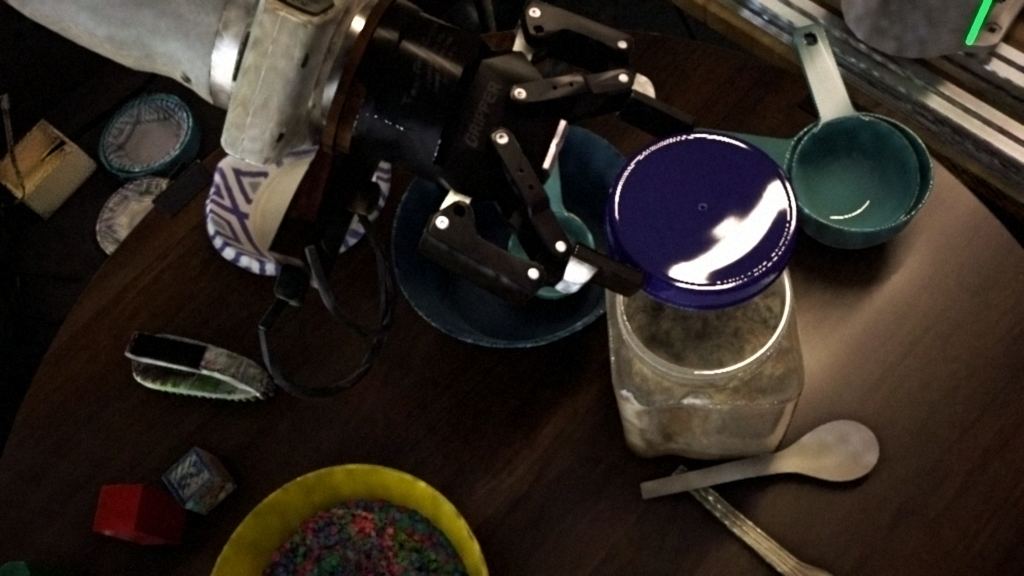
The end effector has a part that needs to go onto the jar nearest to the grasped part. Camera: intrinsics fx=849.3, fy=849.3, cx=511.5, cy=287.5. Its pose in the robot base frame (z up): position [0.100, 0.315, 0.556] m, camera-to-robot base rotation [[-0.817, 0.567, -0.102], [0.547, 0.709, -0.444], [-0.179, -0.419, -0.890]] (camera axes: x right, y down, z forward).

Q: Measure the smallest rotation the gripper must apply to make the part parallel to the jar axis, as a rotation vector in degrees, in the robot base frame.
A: [3, 4, 0]
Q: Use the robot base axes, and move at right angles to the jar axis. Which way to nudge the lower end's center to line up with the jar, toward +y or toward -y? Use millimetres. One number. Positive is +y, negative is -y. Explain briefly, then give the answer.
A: Move to the right ≈ 3.1 mm, along [-0.75, 0.66, 0.00]
Move away from the viewer ≈ -27.9 mm, along [-0.66, -0.75, 0.00]
y: 3.1 × 0.66 + -27.9 × -0.75 = 23.0 mm
Final answer: 23.0
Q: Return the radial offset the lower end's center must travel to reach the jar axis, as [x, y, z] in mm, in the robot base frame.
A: [16.0, 23.0, 0.0]
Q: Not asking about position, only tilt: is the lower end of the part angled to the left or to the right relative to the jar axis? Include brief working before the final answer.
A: Lower end at [698, 224]
10 mm back along its center line: [701, 214]
If it were straight, that would be at [699, 214]
The difference has a component of 2.0 px to the right
At about 2.09 px/mm, that's 2.0 / 2.09 = 1.0 mm
Its tail end leans asin(1.0 / 10) = 6° that way, so its lower end points to the left
Final answer: Left
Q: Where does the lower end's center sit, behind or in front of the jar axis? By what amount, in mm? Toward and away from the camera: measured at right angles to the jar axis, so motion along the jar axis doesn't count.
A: 27.9 mm behind
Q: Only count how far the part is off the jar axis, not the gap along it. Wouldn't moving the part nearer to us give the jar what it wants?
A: Yes
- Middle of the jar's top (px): [702, 292]
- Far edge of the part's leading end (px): [702, 145]
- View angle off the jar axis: 24°
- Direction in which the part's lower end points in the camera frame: [0.09, 0.42, 0.90]
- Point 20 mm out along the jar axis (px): [703, 275]
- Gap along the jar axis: 21.1 mm
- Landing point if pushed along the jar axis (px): [698, 243]
